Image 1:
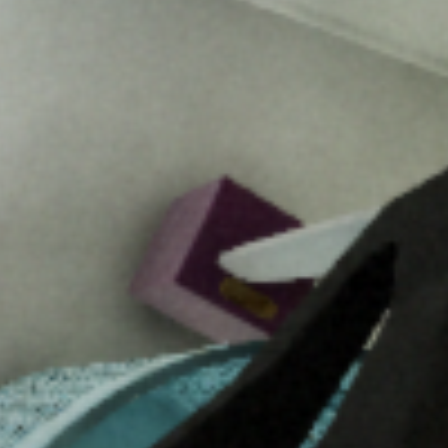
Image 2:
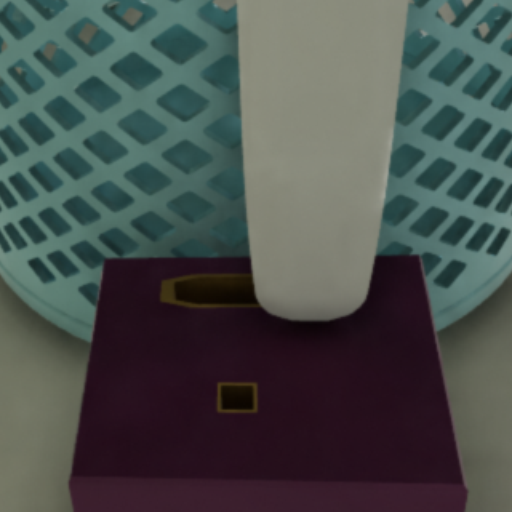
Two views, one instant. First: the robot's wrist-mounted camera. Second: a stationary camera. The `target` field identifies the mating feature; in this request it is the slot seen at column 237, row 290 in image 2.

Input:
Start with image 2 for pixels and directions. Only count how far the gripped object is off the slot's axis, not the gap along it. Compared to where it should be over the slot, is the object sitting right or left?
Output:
right
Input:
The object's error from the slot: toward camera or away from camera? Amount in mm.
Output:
Toward camera, 4 mm.
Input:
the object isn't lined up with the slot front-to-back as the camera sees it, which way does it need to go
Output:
back, away from the camera
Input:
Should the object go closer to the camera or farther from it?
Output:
Farther
